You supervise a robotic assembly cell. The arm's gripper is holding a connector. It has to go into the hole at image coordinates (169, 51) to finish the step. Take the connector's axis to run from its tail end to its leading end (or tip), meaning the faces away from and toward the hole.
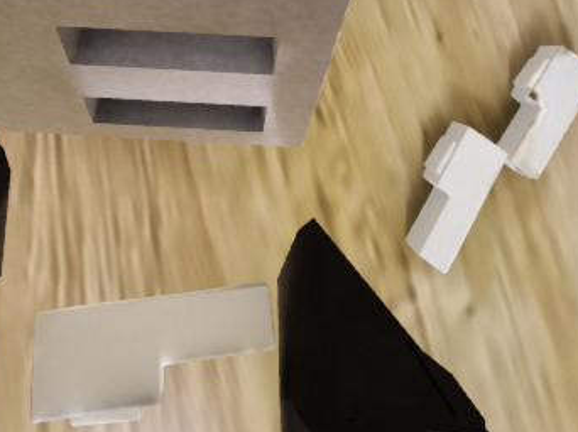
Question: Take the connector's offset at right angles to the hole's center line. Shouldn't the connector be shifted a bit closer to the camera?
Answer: Yes
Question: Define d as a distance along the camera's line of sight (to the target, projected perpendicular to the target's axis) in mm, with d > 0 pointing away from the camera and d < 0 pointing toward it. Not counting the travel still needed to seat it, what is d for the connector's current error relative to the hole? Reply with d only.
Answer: 15.2
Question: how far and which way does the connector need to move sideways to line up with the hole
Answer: 1.7 mm left
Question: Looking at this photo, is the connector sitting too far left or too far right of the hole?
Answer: It's sitting too far right.
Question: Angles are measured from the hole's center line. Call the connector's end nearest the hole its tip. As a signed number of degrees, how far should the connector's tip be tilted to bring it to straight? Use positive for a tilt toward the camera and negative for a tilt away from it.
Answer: -8°
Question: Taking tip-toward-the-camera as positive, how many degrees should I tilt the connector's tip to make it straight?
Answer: -8 degrees
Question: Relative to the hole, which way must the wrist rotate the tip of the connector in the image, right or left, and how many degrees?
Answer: Right, 10 degrees
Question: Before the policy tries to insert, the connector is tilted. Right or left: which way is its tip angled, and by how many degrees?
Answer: Left, 10 degrees
